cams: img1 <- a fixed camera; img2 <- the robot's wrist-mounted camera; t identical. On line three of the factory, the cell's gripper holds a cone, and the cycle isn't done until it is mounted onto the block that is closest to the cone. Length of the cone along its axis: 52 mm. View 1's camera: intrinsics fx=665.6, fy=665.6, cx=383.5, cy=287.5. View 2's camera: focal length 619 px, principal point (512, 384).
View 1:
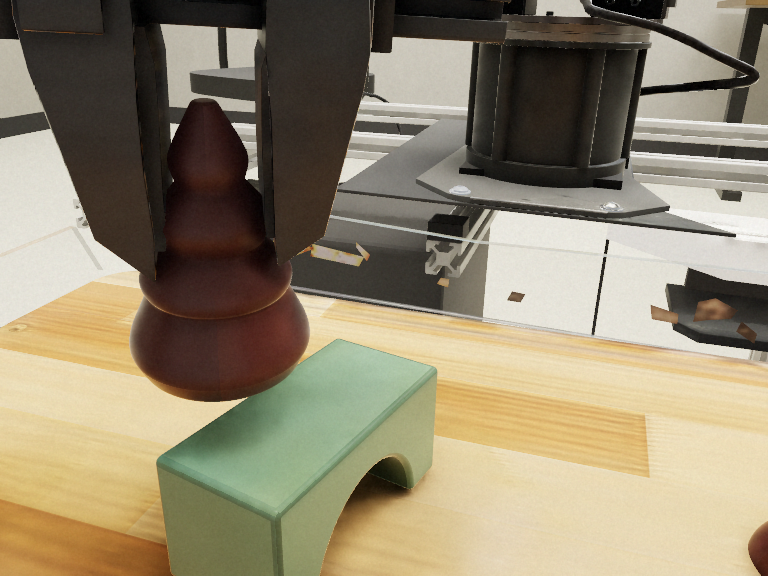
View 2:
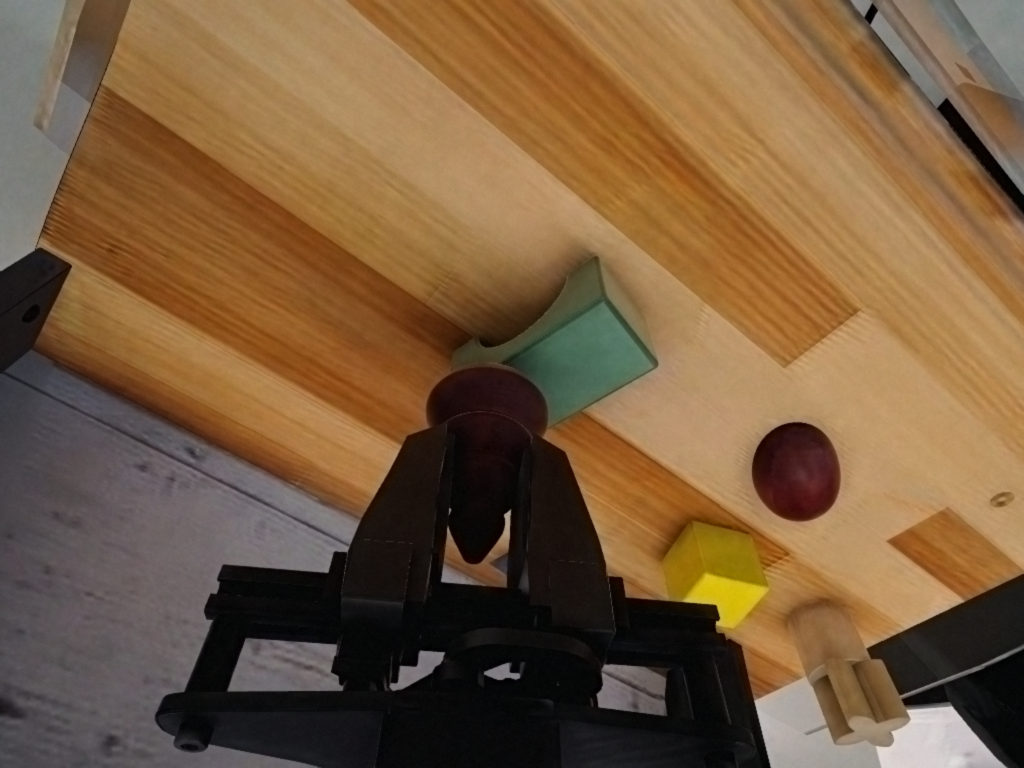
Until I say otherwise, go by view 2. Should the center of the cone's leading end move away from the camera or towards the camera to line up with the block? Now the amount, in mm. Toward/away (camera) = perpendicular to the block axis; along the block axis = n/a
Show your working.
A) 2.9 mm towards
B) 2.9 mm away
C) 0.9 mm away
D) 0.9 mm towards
View 2: leading end at (488, 399), block at (548, 384)
View 1: leading end at (224, 359), block at (313, 405)
Let g be the gap along the axis, d the offset away from view 2's camera, and s the offset to the right in view 2
s ≈ -17.4 mm
In view 2 it looks 3.8 mm out along the axis: 0.58 g + 0.81 d + 0.06 s = 3.8
In view 1 it looks 10.0 mm out along the axis: 0.85 g - 0.52 d + 0.12 s = 10.0
Solving: g = 12.4 mm, d = -2.9 mm
Answer: B
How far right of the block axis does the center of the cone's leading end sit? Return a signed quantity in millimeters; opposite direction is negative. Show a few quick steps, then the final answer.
Leading end at (488, 399), block at (548, 384)
Gap along the axis ≈ 12.5 mm
Pushed straight on, it lands at (491, 374)
Its miss has a component of 57.4 px left
Scale that way ≈ 3.3 px/mm
Offset = 57.4 / 3.3 = 17.4 mm
Answer: -17.4
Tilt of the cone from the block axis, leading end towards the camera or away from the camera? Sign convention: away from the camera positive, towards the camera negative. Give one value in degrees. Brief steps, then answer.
If it were straight, the cone would be seen about 37° from end-on
It's seen about 44° from end-on
Its rear end leans 44 - 37 = 7° away from the camera, so its leading end points towards the camera
Answer: -7
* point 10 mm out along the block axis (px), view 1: (312, 364)
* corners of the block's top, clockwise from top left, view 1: (151, 456), (337, 335), (440, 365), (276, 516)
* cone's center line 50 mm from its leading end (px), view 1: (204, 109)
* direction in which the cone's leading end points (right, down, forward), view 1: [-0.05, 0.87, 0.49]
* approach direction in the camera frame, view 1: [-0.02, 0.92, 0.38]
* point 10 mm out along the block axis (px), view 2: (549, 405)
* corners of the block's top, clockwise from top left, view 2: (441, 401), (605, 295), (661, 367), (501, 458)
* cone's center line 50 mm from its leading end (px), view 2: (473, 554)
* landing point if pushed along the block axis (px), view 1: (228, 412)
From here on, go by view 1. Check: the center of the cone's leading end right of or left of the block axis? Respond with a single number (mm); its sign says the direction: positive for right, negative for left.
-17.6
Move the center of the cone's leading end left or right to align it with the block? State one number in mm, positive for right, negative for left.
17.6
